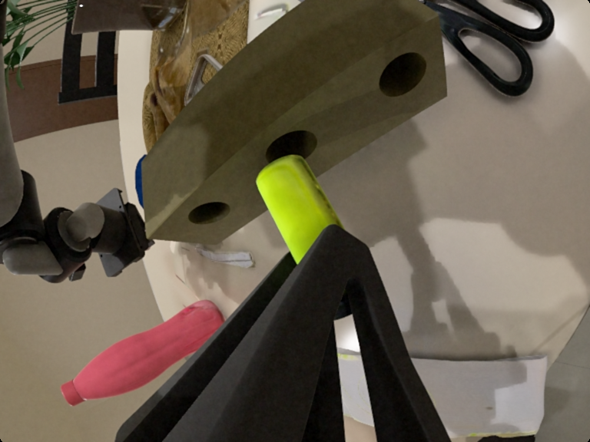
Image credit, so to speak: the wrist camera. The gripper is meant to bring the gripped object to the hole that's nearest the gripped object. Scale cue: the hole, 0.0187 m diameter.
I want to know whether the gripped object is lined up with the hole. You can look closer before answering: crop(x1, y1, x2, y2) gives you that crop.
crop(120, 80, 430, 390)
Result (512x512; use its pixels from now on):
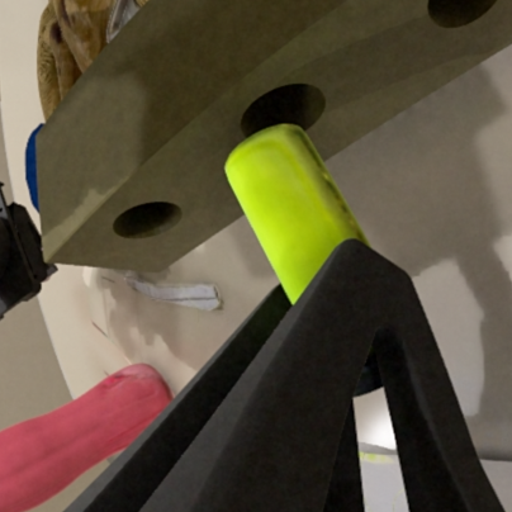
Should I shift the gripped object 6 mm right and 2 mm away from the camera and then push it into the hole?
No. Tilt the gripped object's rear end 6° left and 10° towards the camera, pivoting on its leading end. Then make that move, and slide it straight in.
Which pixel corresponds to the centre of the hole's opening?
[283, 115]
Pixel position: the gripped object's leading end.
[262, 148]
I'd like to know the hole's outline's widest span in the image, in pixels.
91
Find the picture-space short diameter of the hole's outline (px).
52
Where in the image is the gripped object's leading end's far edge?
[269, 161]
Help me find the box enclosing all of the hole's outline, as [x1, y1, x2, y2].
[240, 83, 325, 143]
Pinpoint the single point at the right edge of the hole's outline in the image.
[325, 98]
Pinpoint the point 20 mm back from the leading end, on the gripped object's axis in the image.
[311, 237]
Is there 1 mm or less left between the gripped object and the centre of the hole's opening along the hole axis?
no
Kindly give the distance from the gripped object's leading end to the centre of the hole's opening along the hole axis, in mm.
7
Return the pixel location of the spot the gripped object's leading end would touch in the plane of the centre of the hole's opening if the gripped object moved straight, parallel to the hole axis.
[252, 122]
